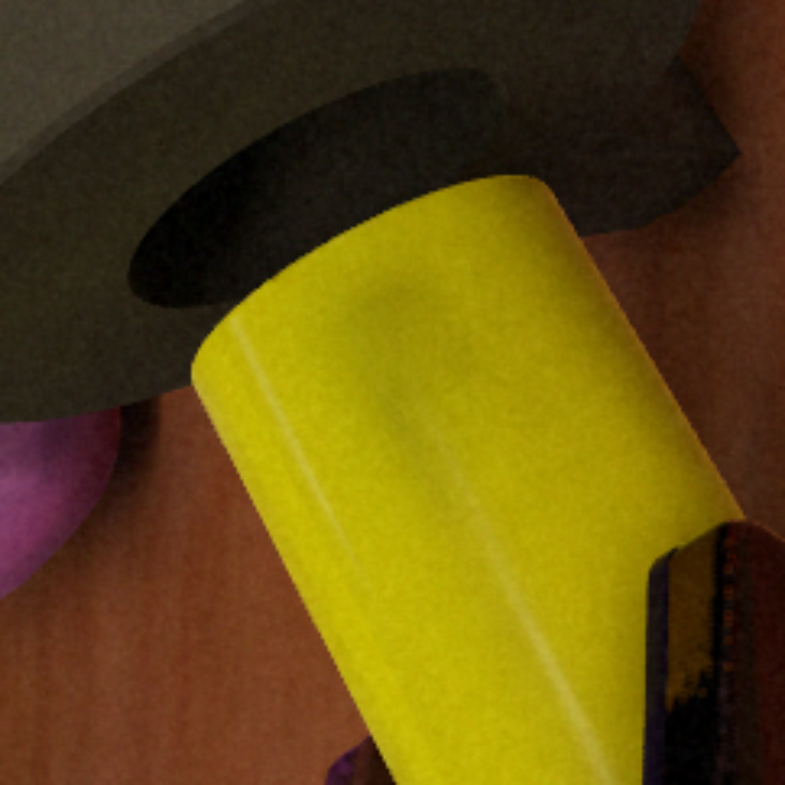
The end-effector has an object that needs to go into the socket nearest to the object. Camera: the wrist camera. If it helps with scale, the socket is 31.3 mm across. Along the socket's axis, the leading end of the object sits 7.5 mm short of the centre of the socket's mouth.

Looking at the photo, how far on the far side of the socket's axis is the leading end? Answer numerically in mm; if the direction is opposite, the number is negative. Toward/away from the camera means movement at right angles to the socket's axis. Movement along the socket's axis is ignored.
1.7
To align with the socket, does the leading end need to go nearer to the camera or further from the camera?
Nearer
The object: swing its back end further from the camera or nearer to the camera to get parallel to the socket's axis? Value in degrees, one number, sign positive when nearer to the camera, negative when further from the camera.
0
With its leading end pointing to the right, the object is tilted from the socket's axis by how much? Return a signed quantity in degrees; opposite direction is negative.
0
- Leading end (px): (373, 285)
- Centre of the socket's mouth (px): (323, 194)
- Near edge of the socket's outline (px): (284, 123)
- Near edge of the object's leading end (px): (342, 230)
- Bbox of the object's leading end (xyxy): [189, 171, 547, 390]
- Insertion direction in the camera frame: [-0.48, -0.83, 0.29]
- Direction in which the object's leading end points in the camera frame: [-0.48, -0.83, 0.28]
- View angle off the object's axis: 74°
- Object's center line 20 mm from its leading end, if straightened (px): (504, 523)
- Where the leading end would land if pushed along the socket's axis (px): (326, 201)
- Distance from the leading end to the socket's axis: 1.7 mm
